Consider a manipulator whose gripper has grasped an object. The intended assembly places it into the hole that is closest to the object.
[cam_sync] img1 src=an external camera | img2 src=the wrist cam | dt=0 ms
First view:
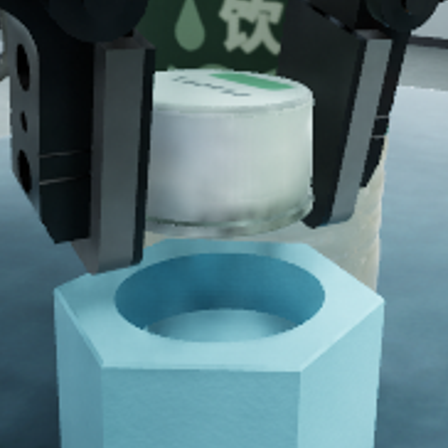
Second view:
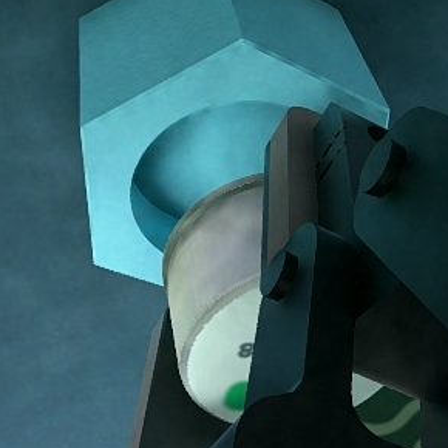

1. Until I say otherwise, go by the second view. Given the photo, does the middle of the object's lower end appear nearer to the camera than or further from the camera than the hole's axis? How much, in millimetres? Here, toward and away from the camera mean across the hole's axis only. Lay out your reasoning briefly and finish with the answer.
The second view: leading end at (272, 257), hole at (238, 191)
The first view: leading end at (213, 202), hole at (222, 292)
Let g be the gap along the axis, d the offset away from the second view's camera, and s the offset to the right in the second view
s ≈ 2.7 mm
In the second view it looks 11.1 mm out along the axis: 0.63 g + 0.77 d - 0.01 s = 11.1
In the first view it looks 15.2 mm out along the axis: 0.9 g + 0.39 d + 0.17 s = 15.2
Solving: g = 15.7 mm, d = 1.6 mm
Final answer: Further, 1.6 mm

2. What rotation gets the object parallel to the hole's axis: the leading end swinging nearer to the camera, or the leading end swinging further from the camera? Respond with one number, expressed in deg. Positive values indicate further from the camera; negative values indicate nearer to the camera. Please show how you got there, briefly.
If it were straight, the object would be seen about 44° from end-on
It's seen about 44° from end-on
Its back end leans 44 - 44 = 0°
Final answer: 0

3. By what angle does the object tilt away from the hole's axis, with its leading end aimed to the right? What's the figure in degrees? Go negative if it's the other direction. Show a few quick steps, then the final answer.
Leading end at (272, 257)
10 mm back along its center line: (285, 303)
If it were straight, that would be at (284, 304)
The difference has a component of 0.5 px to the right
At about 6.93 px/mm, that's 0.5 / 6.93 = 0.1 mm
Its back end leans asin(0.1 / 10) = 1° that way, so its leading end points to the left
Final answer: -1

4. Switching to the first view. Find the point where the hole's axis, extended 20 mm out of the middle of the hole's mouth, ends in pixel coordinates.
(224, 182)

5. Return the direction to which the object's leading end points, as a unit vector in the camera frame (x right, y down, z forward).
[-0.07, 0.96, 0.28]

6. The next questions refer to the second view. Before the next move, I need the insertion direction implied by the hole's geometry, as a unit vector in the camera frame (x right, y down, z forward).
[-0.20, -0.60, 0.78]

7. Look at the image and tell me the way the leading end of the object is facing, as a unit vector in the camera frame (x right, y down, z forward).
[-0.20, -0.59, 0.78]

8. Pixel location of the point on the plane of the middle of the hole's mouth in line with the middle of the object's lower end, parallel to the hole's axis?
(255, 194)

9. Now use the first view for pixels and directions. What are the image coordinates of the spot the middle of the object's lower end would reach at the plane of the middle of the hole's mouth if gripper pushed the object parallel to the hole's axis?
(212, 286)
